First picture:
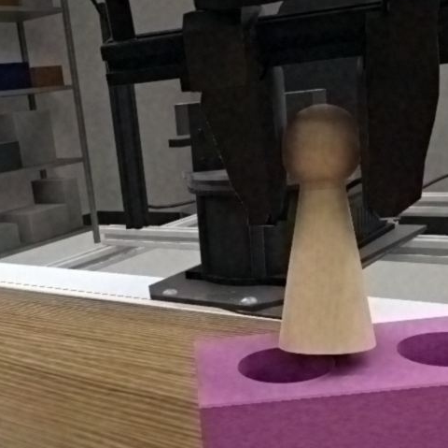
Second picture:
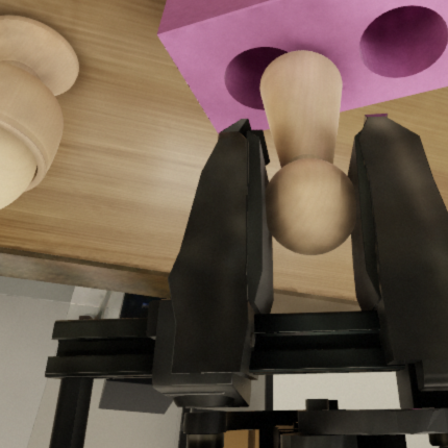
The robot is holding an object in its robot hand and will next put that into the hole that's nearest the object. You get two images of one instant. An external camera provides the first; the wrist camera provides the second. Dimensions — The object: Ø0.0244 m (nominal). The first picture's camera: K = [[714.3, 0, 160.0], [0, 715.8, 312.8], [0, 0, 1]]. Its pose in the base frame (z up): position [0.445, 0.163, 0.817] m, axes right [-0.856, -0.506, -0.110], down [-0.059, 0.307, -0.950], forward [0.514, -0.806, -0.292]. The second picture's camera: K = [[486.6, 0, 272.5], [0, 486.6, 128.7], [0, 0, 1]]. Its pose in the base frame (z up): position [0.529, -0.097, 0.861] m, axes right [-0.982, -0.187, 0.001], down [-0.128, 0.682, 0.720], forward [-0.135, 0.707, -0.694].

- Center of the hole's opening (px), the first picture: [285, 363]
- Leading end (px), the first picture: [326, 346]
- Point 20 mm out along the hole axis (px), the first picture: [280, 290]
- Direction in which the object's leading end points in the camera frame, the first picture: [0.05, 0.99, 0.12]
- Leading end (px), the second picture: [301, 87]
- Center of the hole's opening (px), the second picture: [265, 80]
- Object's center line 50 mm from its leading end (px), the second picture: [310, 205]
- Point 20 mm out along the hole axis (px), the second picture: [264, 127]
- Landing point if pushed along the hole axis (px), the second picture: [300, 77]
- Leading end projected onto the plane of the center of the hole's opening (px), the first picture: [327, 363]
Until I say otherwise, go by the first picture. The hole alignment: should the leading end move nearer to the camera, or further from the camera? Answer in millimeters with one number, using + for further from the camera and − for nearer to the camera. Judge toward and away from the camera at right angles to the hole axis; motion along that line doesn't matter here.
0.5
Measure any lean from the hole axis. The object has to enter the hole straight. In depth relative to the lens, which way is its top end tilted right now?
Away from the lens
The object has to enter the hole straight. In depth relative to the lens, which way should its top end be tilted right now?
Toward the lens
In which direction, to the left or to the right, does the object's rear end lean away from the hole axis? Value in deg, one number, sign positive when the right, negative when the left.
1
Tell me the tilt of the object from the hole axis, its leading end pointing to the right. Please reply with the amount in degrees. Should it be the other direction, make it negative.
-1
